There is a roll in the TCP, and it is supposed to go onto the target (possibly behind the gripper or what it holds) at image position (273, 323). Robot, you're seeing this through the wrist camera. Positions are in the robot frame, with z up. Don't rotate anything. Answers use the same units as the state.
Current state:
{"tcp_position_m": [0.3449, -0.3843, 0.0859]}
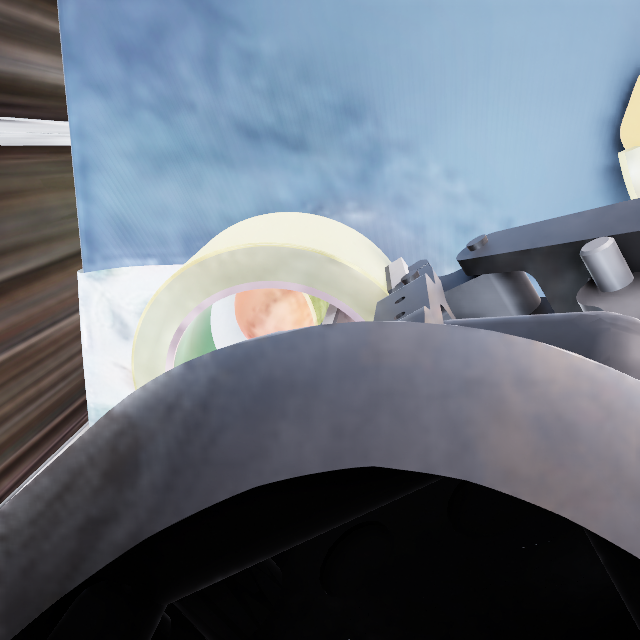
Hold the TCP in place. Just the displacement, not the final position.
[0.0000, 0.0000, 0.0000]
